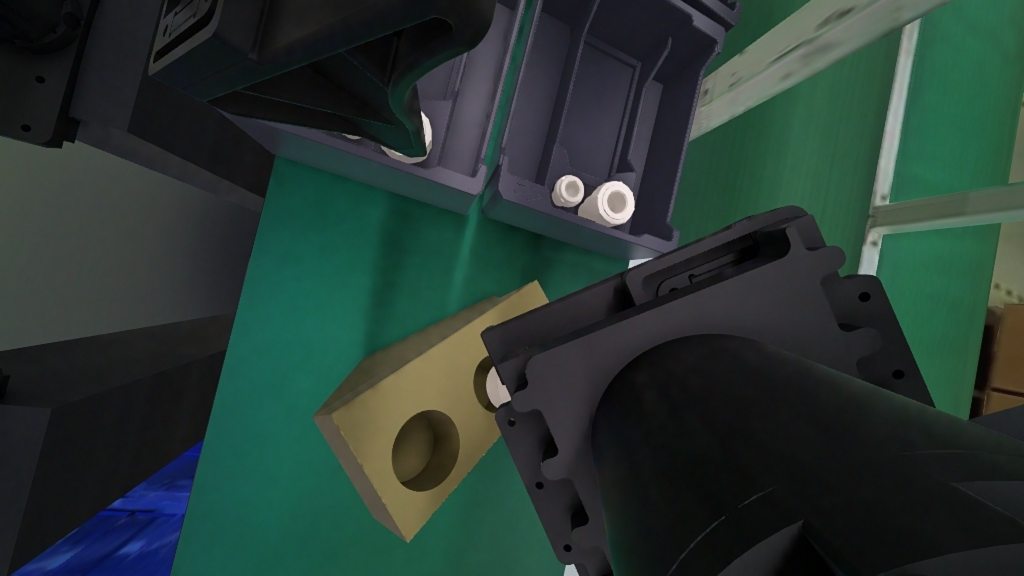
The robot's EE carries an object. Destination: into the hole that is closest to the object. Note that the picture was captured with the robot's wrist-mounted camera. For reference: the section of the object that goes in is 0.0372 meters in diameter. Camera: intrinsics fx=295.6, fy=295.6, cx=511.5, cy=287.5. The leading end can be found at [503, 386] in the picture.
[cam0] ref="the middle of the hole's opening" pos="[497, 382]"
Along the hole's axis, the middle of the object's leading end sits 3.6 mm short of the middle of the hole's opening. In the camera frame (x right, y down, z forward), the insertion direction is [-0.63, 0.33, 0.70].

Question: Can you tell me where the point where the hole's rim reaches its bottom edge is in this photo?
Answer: [501, 413]
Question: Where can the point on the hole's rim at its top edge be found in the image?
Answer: [493, 354]
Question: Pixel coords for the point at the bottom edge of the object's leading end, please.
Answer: [507, 409]
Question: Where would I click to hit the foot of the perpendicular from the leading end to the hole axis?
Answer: [500, 382]
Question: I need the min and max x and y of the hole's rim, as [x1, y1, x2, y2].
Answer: [473, 354, 519, 413]
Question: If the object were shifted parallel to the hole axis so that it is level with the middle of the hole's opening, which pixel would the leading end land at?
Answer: [500, 386]
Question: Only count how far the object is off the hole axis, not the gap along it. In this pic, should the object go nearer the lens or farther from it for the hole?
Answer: Nearer
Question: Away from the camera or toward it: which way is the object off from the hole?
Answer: away
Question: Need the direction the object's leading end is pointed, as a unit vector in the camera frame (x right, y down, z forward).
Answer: [-0.65, 0.33, 0.69]
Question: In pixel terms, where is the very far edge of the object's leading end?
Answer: [519, 383]
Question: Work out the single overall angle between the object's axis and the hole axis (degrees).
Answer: 1 degree
